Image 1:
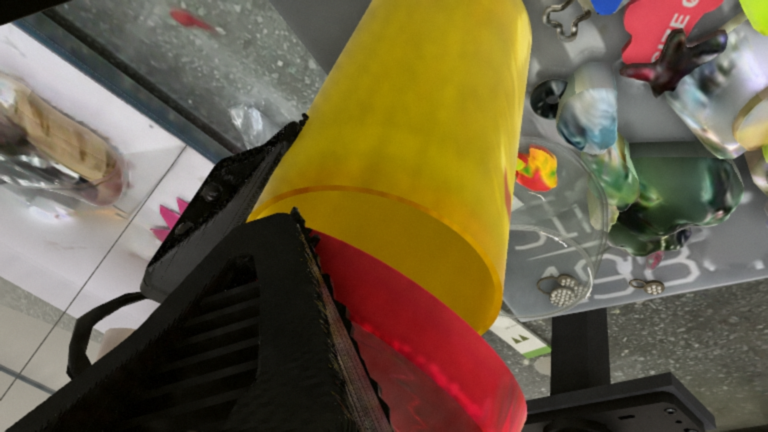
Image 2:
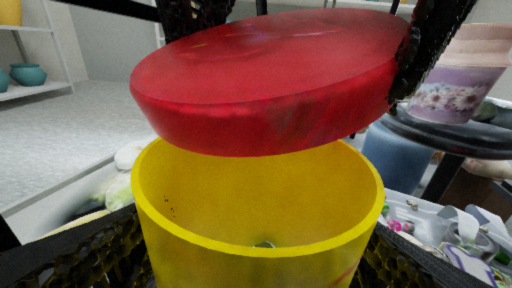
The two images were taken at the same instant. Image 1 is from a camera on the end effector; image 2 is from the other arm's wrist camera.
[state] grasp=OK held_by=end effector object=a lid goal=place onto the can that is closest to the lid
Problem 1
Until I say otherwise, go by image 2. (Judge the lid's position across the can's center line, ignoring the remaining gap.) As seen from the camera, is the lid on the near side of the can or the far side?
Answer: far
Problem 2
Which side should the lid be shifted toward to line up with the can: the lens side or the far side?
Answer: the lens side
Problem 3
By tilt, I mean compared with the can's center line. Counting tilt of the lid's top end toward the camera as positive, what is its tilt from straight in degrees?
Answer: 15.8°
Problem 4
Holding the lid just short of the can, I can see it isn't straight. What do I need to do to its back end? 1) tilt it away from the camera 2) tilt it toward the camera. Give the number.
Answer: 1
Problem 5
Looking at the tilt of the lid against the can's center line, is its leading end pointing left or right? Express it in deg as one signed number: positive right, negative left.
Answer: 12.2
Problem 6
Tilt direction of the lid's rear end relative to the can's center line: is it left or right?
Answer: Left
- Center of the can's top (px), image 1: (367, 283)
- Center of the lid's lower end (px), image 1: (367, 337)
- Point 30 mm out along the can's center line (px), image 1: (341, 369)
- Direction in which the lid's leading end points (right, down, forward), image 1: [0.51, -0.71, 0.49]
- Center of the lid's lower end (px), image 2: (265, 75)
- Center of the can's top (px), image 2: (259, 152)
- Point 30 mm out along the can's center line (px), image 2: (266, 67)
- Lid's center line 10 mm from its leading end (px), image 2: (261, 47)
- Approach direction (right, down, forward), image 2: [-0.07, 0.90, 0.44]
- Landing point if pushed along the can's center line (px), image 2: (259, 137)
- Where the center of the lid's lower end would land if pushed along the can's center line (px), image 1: (388, 261)
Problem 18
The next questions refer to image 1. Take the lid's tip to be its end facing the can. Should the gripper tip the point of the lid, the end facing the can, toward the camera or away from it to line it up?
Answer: Away from it
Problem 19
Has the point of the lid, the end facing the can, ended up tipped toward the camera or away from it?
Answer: Toward the camera
